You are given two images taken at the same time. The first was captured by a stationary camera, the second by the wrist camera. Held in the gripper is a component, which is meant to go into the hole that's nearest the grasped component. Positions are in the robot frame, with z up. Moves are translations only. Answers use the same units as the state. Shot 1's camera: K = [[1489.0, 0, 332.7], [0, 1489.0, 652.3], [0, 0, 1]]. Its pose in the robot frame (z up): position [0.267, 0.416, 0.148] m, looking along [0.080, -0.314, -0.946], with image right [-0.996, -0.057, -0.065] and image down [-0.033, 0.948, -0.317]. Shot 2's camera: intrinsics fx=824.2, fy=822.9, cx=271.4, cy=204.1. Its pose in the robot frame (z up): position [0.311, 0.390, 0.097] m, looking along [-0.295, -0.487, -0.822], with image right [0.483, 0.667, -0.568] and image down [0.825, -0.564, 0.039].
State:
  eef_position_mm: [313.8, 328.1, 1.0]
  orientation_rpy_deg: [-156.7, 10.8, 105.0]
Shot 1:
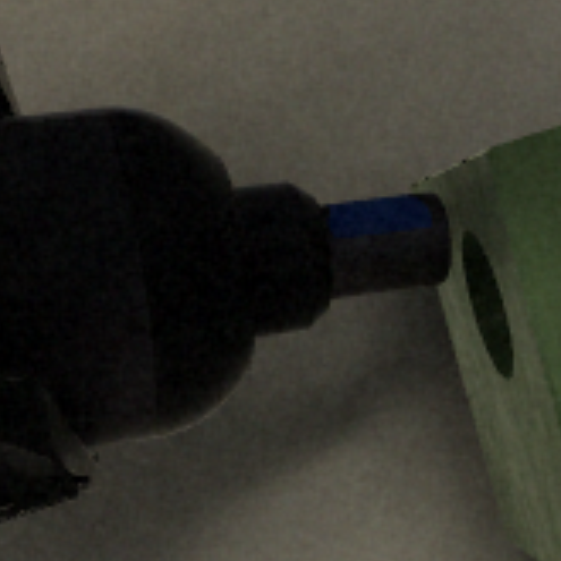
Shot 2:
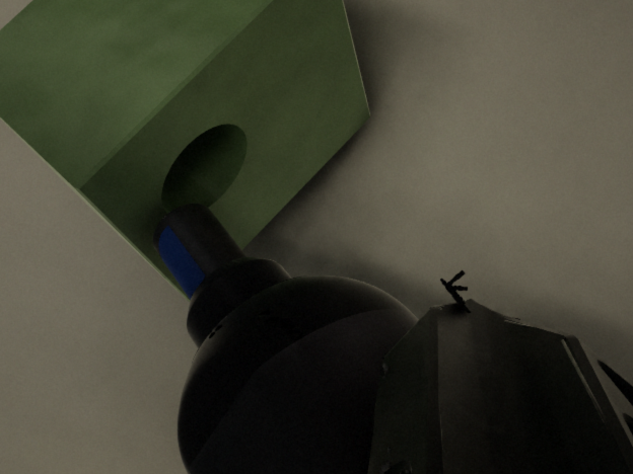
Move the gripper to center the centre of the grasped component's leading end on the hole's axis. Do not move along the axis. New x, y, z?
[310.8, 335.8, -2.7]
